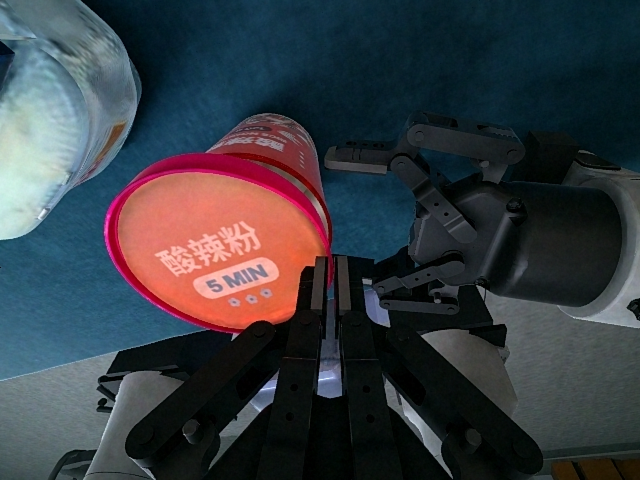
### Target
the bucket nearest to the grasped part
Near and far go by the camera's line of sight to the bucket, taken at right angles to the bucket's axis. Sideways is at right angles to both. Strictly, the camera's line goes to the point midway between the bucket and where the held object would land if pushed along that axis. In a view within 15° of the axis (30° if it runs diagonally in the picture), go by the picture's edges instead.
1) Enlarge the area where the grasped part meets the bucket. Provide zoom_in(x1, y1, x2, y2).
zoom_in(90, 20, 400, 330)
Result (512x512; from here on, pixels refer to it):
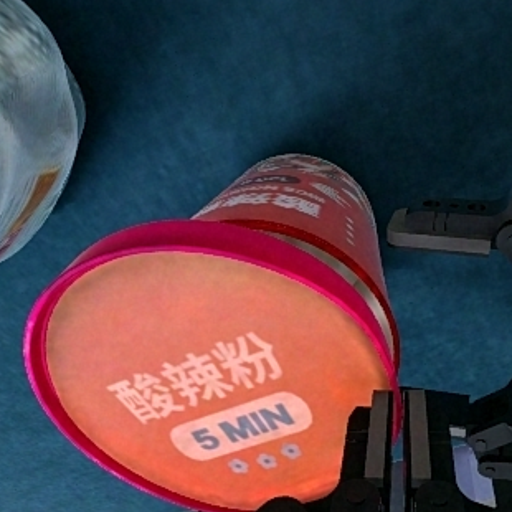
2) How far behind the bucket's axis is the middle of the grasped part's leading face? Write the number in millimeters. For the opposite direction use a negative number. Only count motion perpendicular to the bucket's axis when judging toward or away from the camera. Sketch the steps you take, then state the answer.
Leading end at (229, 384), bucket at (260, 357)
Gap along the axis ≈ 24.1 mm
Pushed straight on, it lands at (245, 343)
Its miss has a component of 8.1 px toward the viewer
Scale that way ≈ 1.96 px/mm
Offset = 8.1 / 1.96 = 4.1 mm
Final answer: -4.1
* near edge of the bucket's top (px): (304, 235)
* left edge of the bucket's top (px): (112, 308)
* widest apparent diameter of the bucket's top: 289 px
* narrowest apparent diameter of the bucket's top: 221 px
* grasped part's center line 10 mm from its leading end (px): (222, 404)
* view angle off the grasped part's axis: 44°
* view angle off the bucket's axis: 41°
